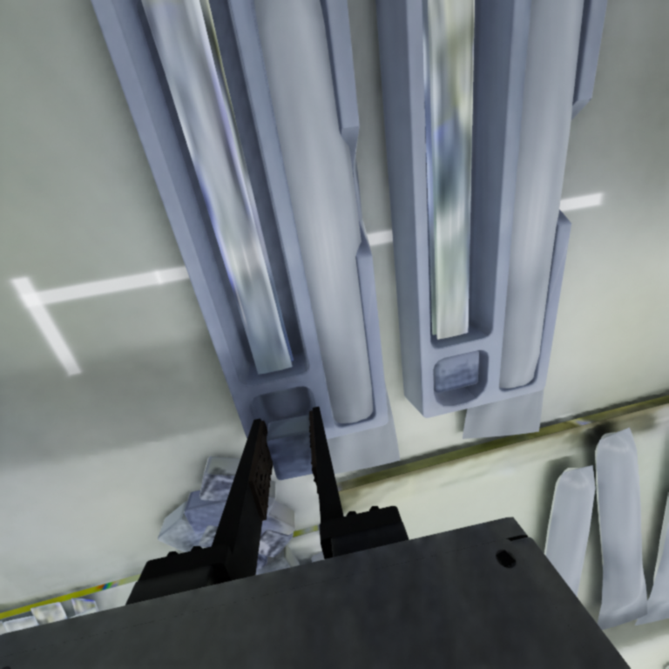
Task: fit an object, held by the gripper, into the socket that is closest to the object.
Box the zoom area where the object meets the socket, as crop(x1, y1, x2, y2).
crop(210, 370, 350, 510)
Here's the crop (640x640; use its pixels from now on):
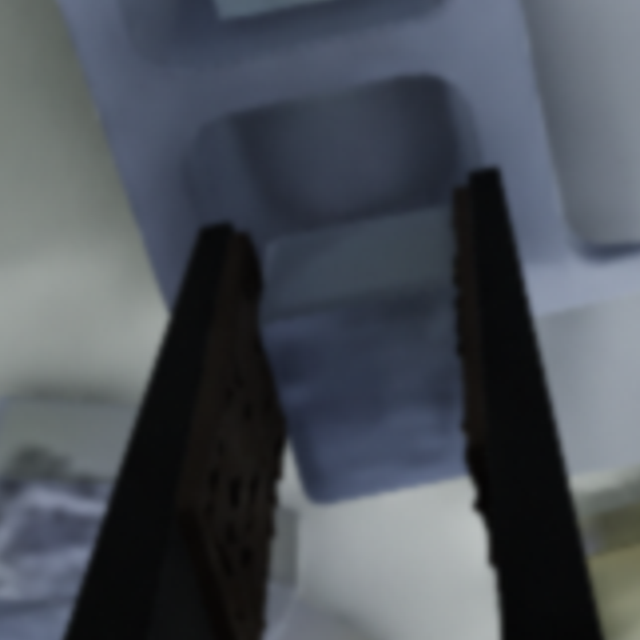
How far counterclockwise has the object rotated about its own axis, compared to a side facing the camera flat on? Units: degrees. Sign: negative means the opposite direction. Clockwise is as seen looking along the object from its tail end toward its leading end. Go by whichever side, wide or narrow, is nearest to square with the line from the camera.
12
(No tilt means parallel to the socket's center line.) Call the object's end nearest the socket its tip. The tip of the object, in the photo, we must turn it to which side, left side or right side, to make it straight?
left
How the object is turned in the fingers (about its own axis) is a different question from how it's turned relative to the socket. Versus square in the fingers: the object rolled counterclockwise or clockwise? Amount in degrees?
Clockwise, 1°
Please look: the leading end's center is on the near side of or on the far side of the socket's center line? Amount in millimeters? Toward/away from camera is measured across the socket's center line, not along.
Far side, 15.0 mm
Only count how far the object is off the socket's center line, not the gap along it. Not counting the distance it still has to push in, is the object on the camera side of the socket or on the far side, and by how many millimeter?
On the far side, 15.0 mm.
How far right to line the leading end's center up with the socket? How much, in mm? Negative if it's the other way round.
-5.1
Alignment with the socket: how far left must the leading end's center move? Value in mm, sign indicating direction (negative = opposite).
5.1
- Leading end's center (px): (388, 306)
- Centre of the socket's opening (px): (345, 207)
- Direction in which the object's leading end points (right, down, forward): [-0.11, -0.38, 0.92]
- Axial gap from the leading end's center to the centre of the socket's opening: 2.7 mm
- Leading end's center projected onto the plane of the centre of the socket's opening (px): (387, 293)
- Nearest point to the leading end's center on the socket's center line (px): (346, 220)
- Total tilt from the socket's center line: 3°
